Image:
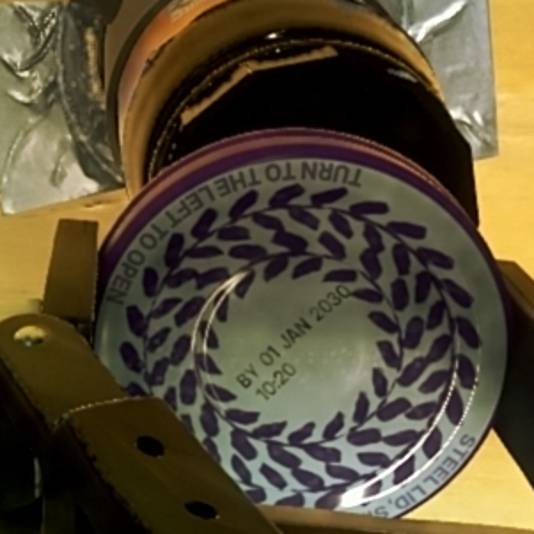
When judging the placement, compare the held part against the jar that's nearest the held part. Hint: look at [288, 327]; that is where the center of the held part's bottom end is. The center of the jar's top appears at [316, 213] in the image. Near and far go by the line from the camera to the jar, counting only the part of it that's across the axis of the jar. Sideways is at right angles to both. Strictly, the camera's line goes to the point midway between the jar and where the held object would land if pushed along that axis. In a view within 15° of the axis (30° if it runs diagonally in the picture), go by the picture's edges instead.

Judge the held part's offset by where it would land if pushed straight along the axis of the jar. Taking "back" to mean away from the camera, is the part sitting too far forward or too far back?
too far back
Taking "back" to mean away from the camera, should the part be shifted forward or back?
forward
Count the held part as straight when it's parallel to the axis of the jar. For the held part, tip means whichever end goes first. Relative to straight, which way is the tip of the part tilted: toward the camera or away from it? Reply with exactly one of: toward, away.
away
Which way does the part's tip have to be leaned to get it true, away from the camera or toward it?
Toward
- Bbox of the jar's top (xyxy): [154, 56, 479, 359]
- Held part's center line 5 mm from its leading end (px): [293, 342]
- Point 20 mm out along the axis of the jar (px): [342, 262]
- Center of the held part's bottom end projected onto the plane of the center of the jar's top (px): [264, 258]
